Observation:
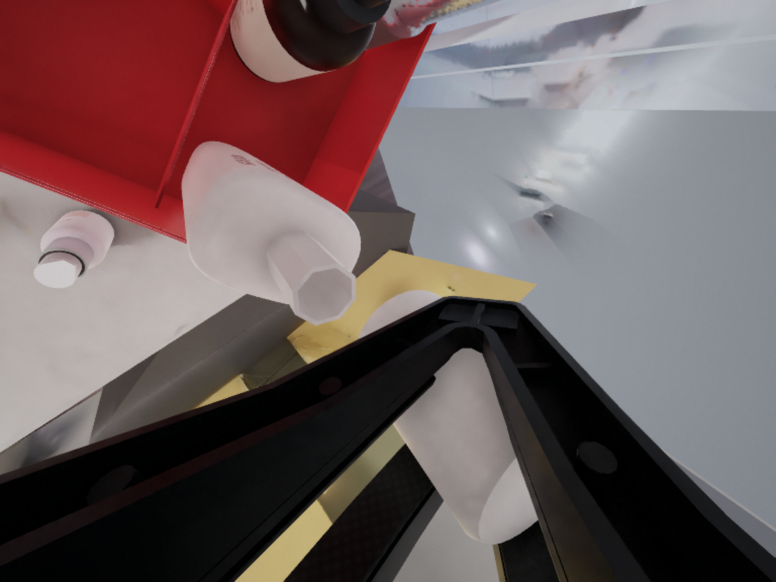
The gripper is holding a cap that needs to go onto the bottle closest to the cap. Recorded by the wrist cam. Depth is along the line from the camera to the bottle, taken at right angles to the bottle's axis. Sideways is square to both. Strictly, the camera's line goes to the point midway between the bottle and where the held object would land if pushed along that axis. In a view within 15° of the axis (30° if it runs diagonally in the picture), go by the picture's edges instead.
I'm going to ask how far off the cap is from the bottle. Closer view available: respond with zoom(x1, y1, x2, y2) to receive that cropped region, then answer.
zoom(280, 210, 600, 530)
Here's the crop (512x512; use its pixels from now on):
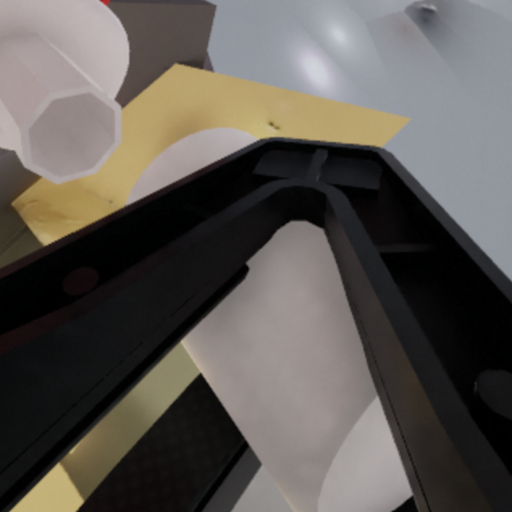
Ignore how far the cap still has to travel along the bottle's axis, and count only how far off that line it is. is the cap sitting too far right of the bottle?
yes
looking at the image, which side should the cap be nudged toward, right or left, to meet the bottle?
left
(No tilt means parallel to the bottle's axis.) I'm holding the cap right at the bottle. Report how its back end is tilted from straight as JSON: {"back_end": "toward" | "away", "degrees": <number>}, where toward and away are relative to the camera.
{"back_end": "toward", "degrees": 7}
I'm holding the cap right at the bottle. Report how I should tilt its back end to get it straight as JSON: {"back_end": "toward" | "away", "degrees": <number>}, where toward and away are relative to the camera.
{"back_end": "away", "degrees": 7}
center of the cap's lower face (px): (203, 210)
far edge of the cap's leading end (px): (241, 255)
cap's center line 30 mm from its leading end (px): (366, 371)
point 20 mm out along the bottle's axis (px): (122, 194)
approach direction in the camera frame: [-0.52, -0.45, 0.73]
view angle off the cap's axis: 45°
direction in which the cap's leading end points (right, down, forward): [-0.46, -0.37, 0.81]
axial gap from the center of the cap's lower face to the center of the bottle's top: 30.8 mm
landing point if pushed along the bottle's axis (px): (113, 119)
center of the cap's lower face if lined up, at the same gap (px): (157, 237)
